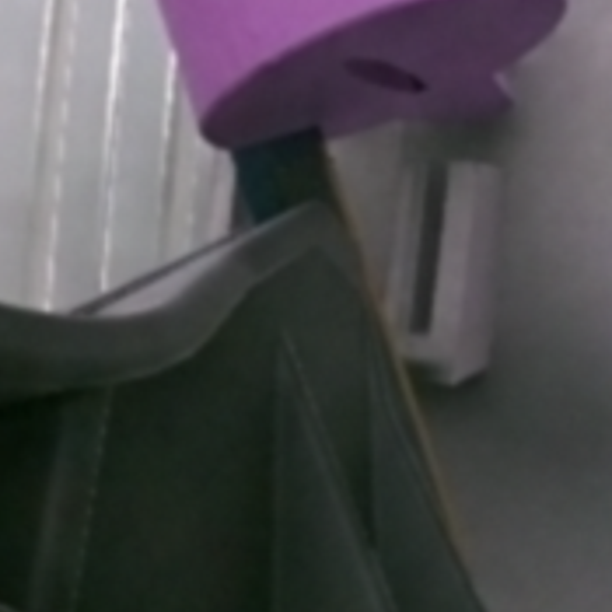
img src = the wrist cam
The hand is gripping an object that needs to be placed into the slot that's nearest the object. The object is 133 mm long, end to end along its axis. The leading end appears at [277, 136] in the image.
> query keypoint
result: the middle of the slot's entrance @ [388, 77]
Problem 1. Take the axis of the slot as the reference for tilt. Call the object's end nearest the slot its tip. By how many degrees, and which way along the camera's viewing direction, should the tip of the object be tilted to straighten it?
13° away from the camera
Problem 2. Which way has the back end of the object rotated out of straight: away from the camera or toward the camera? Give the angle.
Away from the camera, 13°
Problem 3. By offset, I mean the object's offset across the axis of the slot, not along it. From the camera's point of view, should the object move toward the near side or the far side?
Toward the far side.
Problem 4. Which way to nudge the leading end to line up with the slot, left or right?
Right
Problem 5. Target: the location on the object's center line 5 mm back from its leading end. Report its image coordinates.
[290, 171]
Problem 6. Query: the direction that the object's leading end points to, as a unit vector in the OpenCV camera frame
[-0.34, -0.94, 0.02]
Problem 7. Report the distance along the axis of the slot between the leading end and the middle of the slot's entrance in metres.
0.004 m
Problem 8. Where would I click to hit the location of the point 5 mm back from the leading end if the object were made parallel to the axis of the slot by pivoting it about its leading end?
[289, 170]
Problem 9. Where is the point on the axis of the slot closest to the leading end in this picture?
[398, 102]
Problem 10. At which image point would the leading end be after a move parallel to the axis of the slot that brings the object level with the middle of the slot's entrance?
[268, 110]
